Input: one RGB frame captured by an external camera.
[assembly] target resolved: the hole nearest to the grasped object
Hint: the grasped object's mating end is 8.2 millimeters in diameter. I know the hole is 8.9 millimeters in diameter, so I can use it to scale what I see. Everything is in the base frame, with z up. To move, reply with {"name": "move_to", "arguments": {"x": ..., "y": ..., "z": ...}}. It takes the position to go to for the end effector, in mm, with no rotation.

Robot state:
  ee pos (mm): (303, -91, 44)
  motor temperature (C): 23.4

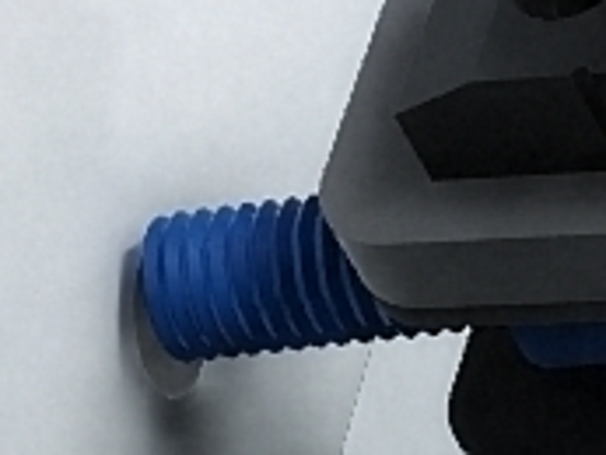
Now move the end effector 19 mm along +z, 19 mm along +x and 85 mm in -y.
{"name": "move_to", "arguments": {"x": 322, "y": -176, "z": 63}}

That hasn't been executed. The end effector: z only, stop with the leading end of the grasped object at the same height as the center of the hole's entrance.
{"name": "move_to", "arguments": {"x": 303, "y": -91, "z": 42}}
